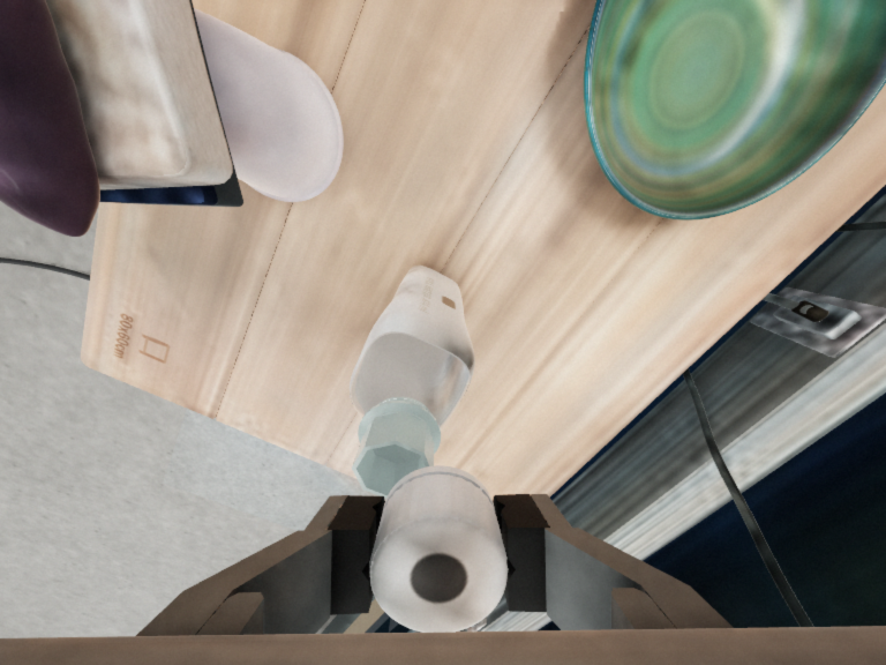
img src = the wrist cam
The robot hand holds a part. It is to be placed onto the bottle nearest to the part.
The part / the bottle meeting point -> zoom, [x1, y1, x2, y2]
[280, 300, 600, 620]
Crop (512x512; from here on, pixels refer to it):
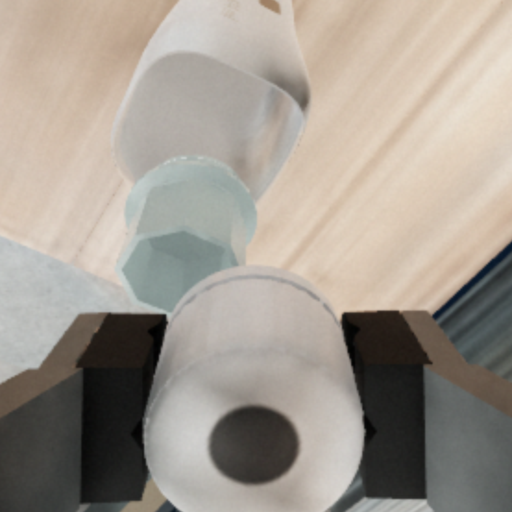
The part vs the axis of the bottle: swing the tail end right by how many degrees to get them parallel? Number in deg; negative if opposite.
1.0
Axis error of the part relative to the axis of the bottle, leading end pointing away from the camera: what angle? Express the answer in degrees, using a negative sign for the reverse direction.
13.8
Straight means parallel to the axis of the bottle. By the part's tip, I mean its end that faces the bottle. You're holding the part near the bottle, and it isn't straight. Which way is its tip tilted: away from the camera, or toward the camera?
away
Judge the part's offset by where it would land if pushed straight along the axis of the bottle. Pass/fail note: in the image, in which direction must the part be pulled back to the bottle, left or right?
Left
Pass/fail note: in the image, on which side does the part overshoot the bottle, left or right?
Right
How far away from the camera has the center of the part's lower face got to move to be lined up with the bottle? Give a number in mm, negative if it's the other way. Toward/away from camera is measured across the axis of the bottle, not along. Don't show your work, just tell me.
-1
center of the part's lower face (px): [254, 345]
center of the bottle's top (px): [179, 275]
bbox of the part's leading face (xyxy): [165, 263, 342, 421]
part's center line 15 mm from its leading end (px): [253, 428]
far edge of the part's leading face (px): [244, 422]
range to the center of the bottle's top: 10.1 cm
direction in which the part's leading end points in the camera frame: [-0.01, -0.15, 0.99]
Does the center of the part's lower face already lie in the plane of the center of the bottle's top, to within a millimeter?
no
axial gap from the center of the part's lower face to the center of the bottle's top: 13 mm
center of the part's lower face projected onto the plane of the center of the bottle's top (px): [255, 283]
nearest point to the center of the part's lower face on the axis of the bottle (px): [167, 336]
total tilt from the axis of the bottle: 13.8°
